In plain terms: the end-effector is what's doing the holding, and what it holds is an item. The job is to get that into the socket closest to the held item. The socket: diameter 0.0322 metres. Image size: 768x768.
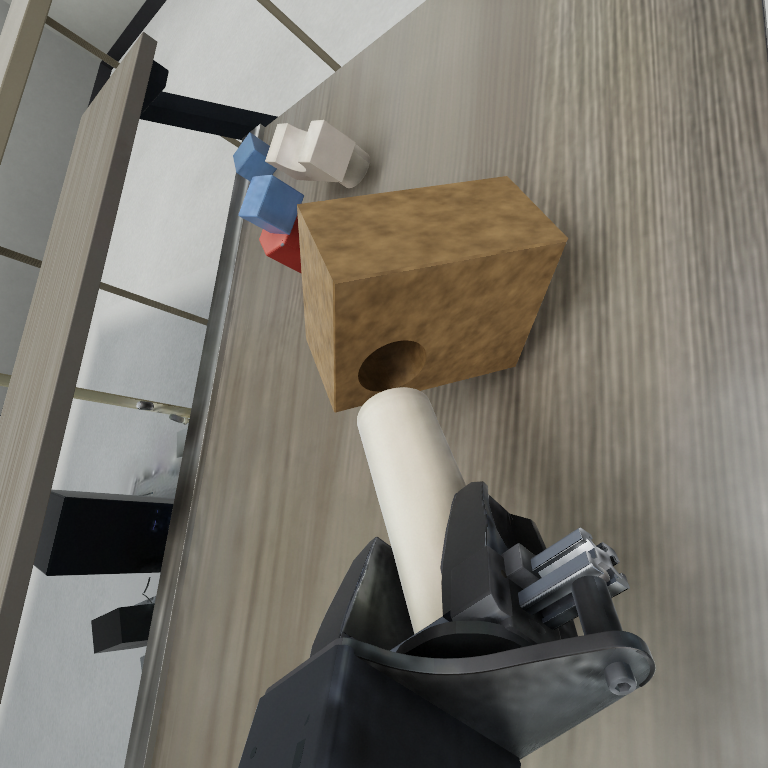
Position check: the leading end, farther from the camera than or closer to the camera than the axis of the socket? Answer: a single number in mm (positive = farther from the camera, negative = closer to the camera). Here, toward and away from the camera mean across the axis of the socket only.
-11
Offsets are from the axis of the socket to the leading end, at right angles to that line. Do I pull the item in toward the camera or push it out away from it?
Push it out away from the camera, 11 mm.
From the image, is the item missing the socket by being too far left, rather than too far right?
Yes
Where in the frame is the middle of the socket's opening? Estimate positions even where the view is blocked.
(392, 367)
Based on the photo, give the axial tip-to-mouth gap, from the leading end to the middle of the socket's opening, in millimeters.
28
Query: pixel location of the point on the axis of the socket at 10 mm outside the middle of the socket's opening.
(401, 384)
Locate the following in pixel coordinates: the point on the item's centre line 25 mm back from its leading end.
(411, 464)
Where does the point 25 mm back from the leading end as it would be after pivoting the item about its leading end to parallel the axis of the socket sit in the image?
(419, 467)
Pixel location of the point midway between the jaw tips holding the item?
(437, 533)
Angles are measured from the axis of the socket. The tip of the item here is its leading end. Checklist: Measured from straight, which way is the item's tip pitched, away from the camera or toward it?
The tip is pitched 9° away from the camera.
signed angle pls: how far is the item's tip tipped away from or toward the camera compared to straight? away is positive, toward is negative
+9°
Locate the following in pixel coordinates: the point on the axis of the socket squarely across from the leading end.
(418, 417)
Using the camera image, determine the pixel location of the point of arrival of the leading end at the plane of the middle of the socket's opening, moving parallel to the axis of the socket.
(369, 361)
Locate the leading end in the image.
(393, 413)
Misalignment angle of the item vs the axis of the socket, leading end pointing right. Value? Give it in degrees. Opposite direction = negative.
+4
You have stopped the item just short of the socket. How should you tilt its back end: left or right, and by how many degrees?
Right, 4°
